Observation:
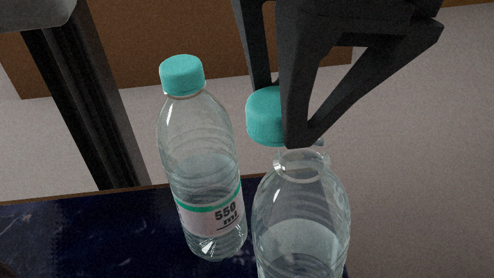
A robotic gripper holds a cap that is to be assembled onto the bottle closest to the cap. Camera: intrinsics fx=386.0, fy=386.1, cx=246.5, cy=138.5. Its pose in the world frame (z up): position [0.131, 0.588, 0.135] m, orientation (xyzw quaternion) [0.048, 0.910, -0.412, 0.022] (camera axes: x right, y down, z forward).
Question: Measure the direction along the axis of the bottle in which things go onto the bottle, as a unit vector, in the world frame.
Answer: [0.00, 0.00, -1.00]

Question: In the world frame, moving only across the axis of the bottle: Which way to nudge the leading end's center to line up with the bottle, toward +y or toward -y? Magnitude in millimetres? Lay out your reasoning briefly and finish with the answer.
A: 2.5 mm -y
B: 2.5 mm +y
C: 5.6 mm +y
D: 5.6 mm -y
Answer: Move to the right ≈ 13.2 mm, along [-0.99, 0.15, 0.00]
Move further from the camera ≈ -0.5 mm, along [-0.15, -0.99, 0.00]
y: 13.2 × 0.15 + -0.5 × -0.99 = 2.5 mm
=> B

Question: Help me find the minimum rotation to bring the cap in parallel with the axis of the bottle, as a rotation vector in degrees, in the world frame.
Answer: [1, 1, 0]

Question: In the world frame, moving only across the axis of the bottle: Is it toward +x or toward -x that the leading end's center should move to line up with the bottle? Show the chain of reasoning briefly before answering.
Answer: Move to the right ≈ 13.2 mm, along [-0.99, 0.15, 0.00]
Move further from the camera ≈ -0.5 mm, along [-0.15, -0.99, 0.00]
x: 13.2 × -0.99 + -0.5 × -0.15 = -13.0 mm
=> -x

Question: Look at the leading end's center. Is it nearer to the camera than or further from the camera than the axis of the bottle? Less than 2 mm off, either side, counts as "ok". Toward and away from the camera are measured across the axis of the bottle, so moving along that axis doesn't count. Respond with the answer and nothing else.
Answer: ok
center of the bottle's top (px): [301, 160]
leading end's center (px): [276, 126]
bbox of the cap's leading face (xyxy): [246, 108, 306, 147]
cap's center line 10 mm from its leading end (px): [276, 111]
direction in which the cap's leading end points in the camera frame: [0.07, 0.74, 0.67]
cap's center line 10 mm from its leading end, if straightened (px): [275, 111]
